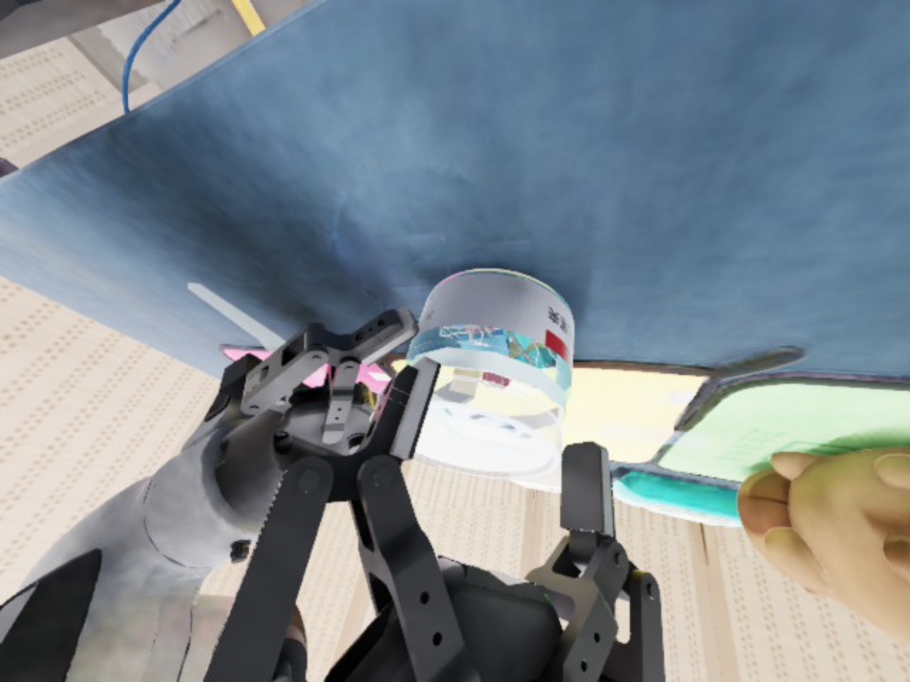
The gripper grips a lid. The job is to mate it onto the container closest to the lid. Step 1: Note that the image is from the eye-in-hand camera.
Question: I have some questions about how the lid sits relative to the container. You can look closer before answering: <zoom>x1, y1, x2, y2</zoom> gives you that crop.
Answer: <zoom>320, 280, 630, 590</zoom>
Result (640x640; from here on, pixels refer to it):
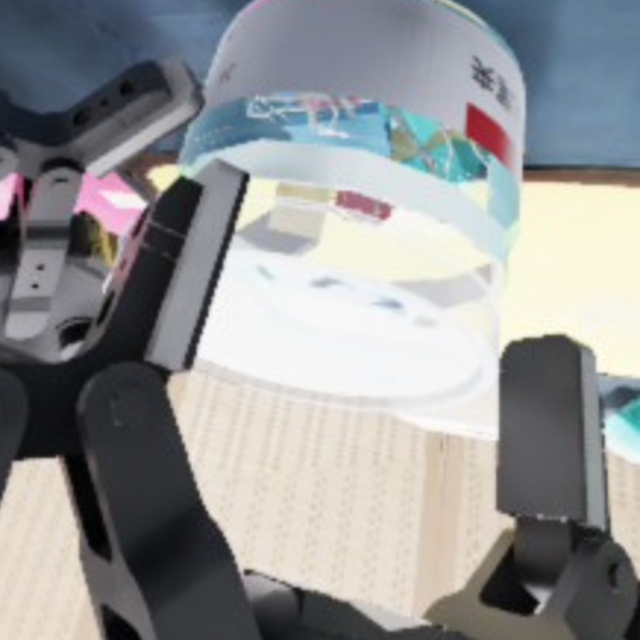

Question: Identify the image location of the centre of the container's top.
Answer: (331, 256)

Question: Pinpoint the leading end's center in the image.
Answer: (300, 298)

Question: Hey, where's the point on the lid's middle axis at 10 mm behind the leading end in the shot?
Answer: (294, 334)

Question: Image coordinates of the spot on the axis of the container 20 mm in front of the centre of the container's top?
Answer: (317, 325)

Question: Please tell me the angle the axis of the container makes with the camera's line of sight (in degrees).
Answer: 71 degrees

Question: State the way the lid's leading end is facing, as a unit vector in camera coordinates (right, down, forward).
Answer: [0.20, -0.77, 0.61]

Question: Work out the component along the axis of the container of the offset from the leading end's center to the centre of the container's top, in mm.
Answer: 15 mm

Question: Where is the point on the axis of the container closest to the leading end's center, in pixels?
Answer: (321, 307)

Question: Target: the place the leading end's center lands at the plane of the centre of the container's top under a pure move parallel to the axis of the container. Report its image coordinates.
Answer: (312, 247)

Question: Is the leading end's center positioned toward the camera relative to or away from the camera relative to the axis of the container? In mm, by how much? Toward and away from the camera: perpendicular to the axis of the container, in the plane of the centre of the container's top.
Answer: Hard to tell from this view: somewhere between 7 mm toward and 4 mm away. A closer look or another angle would help.

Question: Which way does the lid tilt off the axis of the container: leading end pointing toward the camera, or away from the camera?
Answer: Away

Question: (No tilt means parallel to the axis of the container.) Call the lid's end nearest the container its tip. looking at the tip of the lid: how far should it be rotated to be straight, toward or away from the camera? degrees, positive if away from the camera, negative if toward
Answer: -7°

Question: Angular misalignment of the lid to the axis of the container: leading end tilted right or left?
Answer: Left

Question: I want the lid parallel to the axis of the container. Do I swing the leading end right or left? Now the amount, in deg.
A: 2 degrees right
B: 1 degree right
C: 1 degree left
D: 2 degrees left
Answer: A
